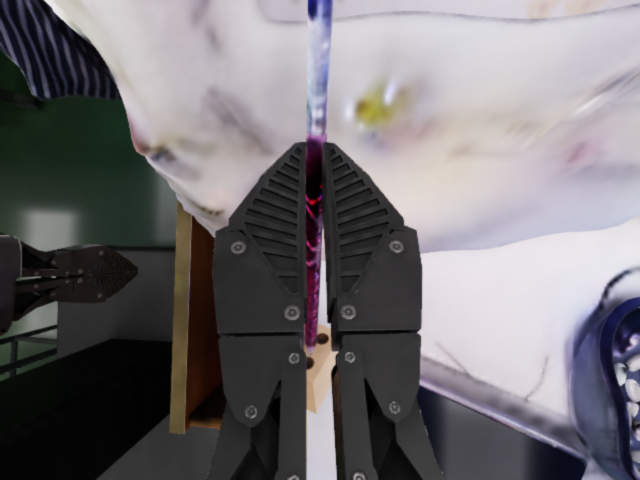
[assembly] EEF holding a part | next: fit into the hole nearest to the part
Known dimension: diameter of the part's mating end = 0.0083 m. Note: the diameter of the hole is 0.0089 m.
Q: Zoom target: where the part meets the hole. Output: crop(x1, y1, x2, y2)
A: crop(260, 310, 360, 410)
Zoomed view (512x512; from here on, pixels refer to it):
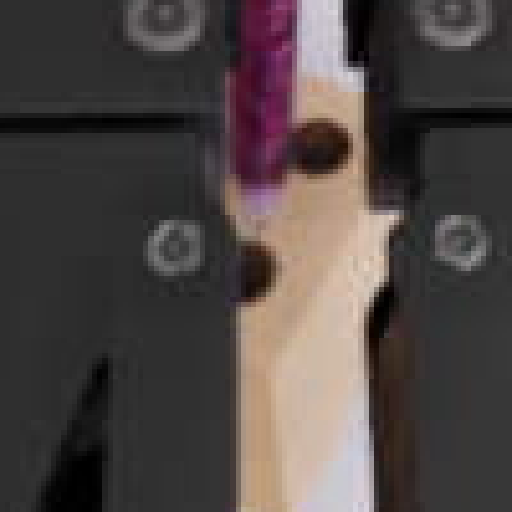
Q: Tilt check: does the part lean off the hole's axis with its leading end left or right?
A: left
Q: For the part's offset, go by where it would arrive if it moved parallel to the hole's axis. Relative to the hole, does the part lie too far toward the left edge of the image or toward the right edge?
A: It lies too far toward the right edge.
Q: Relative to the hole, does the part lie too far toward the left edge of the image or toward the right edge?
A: It lies too far toward the right edge.
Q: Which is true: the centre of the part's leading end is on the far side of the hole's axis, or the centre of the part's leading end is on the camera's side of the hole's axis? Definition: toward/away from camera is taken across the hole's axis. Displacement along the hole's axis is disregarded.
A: far side
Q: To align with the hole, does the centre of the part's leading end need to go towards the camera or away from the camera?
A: towards
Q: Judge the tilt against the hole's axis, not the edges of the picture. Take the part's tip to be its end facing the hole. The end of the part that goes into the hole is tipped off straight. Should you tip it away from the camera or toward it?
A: toward
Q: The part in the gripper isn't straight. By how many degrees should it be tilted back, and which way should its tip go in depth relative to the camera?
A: 3°, tip toward the camera
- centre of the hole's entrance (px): (239, 271)
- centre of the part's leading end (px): (258, 233)
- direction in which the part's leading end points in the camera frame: [-0.03, 0.80, 0.60]
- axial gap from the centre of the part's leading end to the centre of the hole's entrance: 1.0 mm
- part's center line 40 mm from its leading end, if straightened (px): (235, 22)
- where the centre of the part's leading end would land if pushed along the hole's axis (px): (259, 238)
